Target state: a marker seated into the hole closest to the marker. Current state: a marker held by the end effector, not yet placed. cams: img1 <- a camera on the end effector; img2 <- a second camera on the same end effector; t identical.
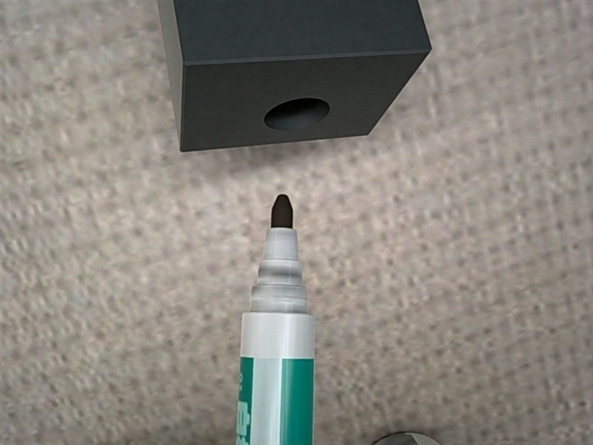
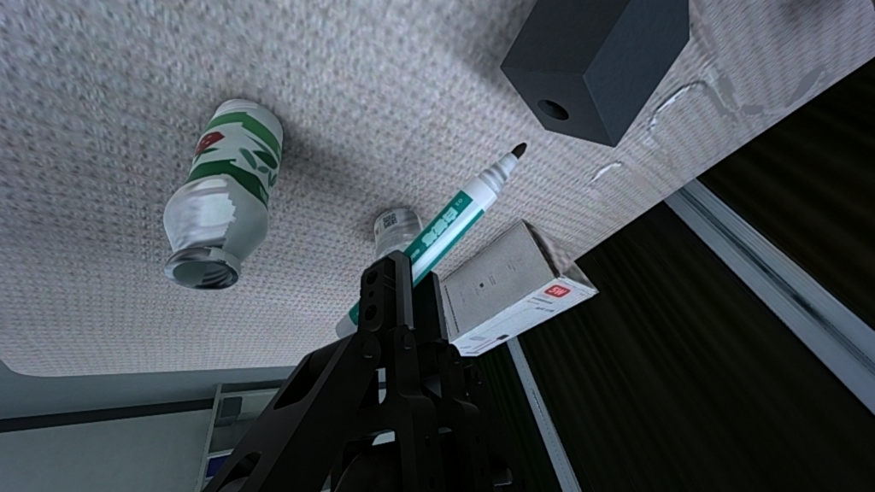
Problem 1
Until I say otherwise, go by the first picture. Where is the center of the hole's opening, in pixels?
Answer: (297, 115)
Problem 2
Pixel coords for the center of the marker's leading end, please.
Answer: (282, 194)
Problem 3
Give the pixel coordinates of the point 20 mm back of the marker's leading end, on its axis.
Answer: (279, 283)
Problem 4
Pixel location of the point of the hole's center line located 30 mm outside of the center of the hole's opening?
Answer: (321, 231)
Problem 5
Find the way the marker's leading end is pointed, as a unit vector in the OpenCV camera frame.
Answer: [0.03, -0.98, 0.21]
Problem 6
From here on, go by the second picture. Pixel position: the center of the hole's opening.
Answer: (552, 110)
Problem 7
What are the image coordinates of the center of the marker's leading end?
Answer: (525, 143)
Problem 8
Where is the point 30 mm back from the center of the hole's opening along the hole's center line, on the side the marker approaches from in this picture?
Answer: (517, 166)
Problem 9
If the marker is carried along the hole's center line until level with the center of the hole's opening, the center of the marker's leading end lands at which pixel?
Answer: (552, 100)
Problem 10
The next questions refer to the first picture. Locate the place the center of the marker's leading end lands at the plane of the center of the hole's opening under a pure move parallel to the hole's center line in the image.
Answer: (266, 111)
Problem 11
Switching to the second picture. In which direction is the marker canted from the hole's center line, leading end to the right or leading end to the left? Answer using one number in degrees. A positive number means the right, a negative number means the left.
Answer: 11.6
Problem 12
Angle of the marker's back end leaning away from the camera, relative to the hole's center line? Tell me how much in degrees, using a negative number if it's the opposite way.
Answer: -5.7
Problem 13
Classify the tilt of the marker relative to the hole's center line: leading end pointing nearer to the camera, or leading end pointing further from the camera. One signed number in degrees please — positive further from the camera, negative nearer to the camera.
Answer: 5.7
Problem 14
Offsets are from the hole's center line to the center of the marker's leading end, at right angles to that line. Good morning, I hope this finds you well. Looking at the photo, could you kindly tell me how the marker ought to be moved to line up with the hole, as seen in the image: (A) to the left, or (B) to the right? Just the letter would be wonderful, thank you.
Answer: B
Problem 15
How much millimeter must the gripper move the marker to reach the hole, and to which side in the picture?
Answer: 2.6 mm to the right
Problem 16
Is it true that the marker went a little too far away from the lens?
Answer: No
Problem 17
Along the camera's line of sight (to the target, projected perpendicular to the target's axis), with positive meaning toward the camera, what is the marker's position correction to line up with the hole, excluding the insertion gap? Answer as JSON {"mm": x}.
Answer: {"mm": -8.5}
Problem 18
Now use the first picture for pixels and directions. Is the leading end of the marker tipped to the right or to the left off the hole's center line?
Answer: right
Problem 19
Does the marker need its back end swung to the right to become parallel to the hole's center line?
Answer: yes
